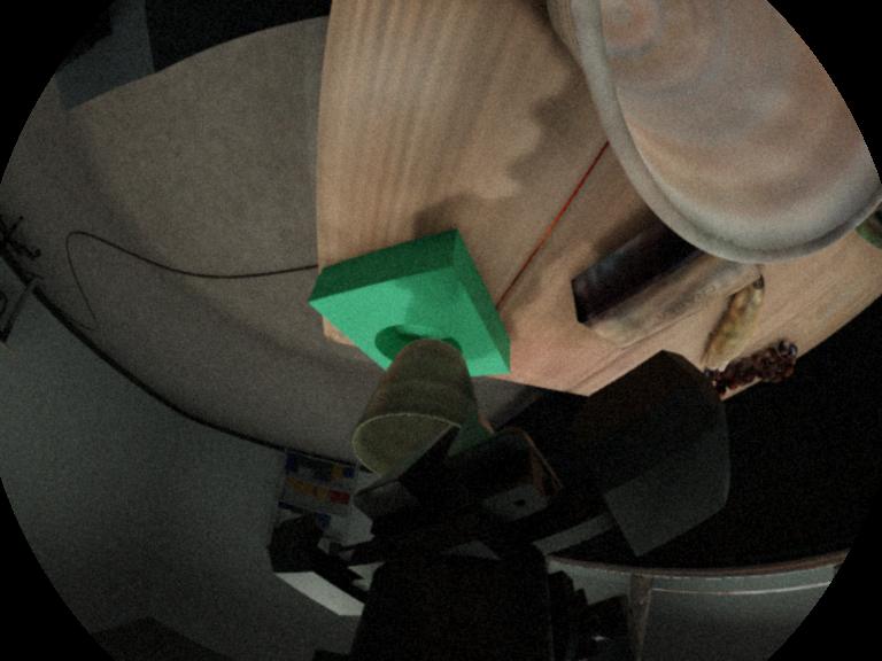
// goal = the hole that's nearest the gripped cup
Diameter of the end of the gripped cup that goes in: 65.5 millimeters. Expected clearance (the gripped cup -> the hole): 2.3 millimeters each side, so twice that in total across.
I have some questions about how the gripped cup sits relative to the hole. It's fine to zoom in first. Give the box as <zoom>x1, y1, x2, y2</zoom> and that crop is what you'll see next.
<zoom>310, 300, 500, 490</zoom>
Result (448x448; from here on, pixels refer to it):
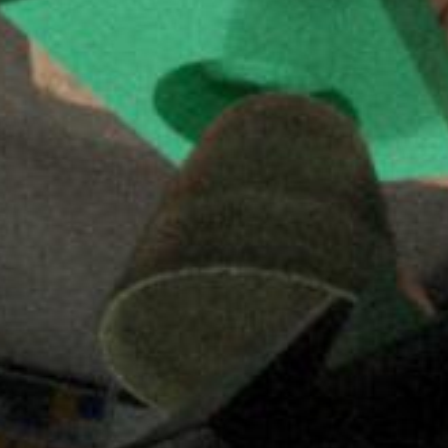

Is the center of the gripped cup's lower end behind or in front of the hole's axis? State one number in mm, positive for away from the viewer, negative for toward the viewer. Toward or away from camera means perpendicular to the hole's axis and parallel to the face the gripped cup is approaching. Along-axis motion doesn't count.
-1.6

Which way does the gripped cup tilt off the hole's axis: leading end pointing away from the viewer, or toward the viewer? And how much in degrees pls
23 degrees away

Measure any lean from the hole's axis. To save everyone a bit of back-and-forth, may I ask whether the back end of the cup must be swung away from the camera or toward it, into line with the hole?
Away

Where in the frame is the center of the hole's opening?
(255, 117)

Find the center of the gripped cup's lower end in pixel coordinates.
(285, 155)

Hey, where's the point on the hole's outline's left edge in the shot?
(152, 100)

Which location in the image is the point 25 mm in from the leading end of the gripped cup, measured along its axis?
(277, 209)

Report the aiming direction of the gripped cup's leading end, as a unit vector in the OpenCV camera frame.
[0.07, -0.57, 0.82]

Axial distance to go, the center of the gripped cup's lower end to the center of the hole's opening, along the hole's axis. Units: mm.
12.9 mm

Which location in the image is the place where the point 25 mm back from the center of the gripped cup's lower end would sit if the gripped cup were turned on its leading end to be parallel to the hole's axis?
(275, 226)

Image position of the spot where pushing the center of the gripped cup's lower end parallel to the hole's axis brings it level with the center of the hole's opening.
(291, 120)

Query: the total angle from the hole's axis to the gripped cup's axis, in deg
23
